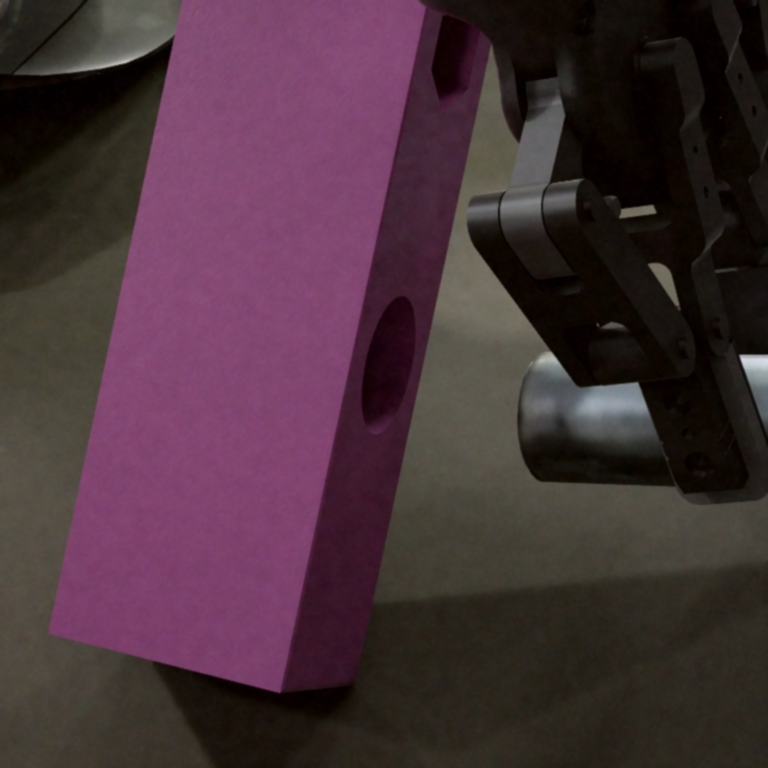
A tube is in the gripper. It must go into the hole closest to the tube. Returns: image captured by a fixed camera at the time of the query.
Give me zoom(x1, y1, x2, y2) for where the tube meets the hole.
zoom(260, 150, 690, 580)
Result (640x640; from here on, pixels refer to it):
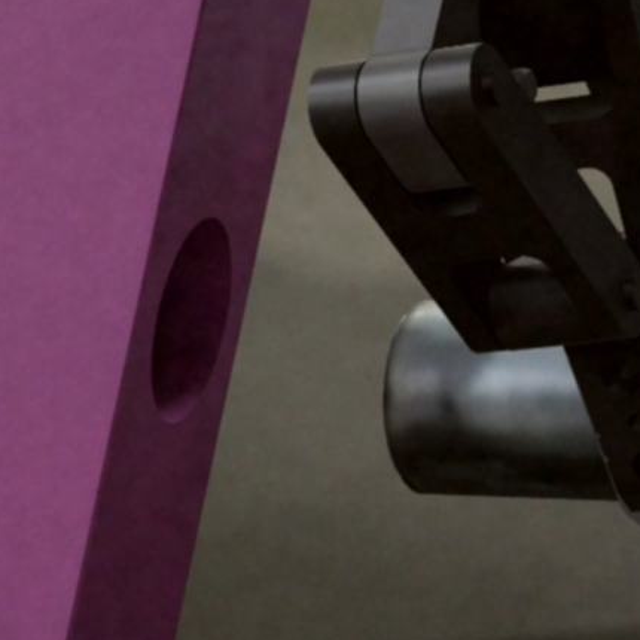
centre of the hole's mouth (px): (192, 320)
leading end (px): (418, 397)
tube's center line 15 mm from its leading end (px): (508, 399)
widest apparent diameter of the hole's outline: 210 px
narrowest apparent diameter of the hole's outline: 69 px
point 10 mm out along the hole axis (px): (251, 333)
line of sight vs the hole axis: 71°
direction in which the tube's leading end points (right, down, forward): [-0.90, -0.02, 0.43]
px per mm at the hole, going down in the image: 6.4
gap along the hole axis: 34.3 mm
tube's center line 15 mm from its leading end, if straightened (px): (509, 416)
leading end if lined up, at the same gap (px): (399, 364)
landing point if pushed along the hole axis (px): (214, 353)
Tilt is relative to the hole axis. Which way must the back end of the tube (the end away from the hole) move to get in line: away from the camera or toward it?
Away from the camera
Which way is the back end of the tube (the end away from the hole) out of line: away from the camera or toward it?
Toward it
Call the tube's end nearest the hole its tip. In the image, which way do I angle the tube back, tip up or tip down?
Tip up
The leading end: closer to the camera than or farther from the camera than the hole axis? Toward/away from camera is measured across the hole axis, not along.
farther
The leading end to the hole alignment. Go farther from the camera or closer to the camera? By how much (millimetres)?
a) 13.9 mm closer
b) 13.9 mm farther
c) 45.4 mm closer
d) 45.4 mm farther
a
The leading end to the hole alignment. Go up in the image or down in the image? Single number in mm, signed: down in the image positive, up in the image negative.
-4.3
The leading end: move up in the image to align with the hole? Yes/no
yes
